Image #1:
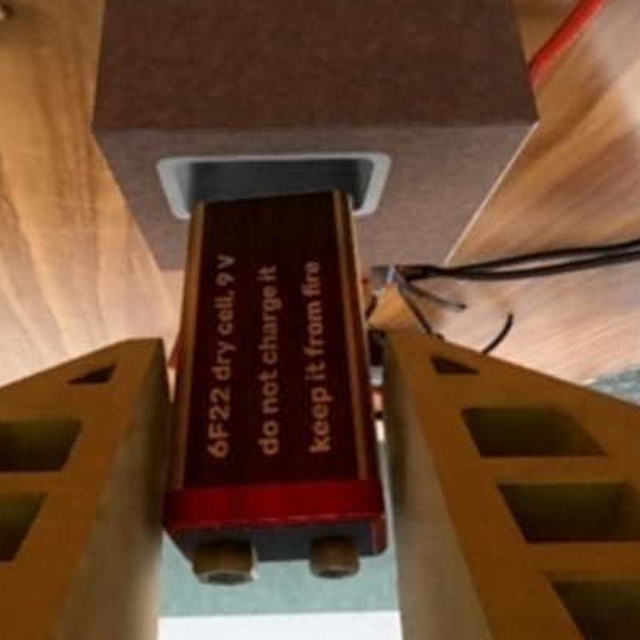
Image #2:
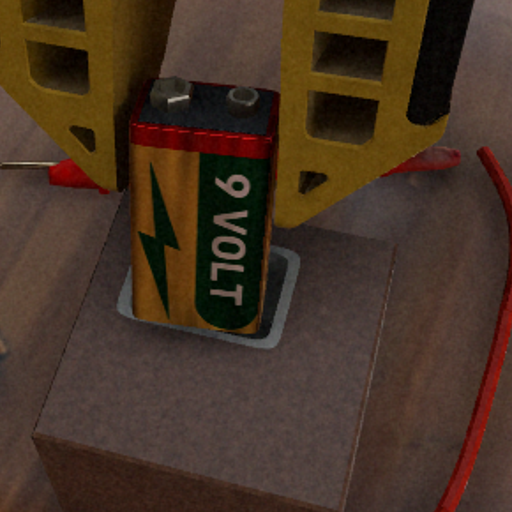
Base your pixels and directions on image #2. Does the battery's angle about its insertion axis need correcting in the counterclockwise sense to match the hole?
No.

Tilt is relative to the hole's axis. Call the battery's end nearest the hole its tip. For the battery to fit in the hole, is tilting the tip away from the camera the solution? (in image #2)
Yes

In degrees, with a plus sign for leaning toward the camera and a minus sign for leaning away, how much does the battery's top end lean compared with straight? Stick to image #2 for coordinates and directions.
-16°

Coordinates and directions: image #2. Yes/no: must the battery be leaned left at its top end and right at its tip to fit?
yes

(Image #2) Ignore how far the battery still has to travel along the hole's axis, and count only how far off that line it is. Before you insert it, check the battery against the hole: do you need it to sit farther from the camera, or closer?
Farther

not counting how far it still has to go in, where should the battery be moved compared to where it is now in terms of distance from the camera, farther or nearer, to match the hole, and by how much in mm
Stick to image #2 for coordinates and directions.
farther, 5.8 mm

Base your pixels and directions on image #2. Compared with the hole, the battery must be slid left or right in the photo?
Right

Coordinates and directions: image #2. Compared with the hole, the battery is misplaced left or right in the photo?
Left

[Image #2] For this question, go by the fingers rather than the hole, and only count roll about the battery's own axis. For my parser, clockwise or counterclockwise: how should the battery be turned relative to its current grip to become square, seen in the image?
clockwise

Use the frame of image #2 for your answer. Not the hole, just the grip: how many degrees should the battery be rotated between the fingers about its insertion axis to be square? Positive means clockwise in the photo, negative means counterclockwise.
7°

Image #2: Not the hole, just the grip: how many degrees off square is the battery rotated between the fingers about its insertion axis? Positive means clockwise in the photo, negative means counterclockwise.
-7°
